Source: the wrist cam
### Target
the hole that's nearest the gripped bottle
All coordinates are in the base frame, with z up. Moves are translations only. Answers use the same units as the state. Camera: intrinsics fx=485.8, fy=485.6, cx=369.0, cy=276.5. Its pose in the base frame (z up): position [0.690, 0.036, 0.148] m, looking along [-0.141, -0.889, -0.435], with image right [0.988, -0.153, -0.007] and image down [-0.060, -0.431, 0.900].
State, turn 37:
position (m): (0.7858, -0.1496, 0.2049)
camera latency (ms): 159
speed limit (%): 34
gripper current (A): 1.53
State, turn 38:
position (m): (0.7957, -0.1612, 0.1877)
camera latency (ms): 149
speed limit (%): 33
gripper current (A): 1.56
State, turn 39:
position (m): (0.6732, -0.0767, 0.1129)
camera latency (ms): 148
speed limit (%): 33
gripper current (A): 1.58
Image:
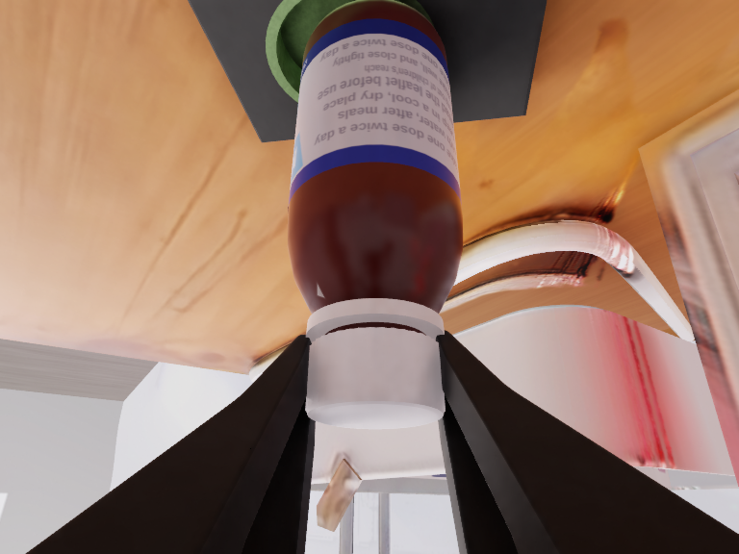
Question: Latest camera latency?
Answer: 148 ms
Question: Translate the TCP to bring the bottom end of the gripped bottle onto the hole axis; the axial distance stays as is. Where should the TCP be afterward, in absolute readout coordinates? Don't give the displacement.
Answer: (0.6660, -0.0763, 0.1129)
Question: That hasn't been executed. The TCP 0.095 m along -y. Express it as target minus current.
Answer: (0.0000, -0.0950, 0.0000)
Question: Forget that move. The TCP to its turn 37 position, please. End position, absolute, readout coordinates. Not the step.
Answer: (0.7858, -0.1496, 0.2049)
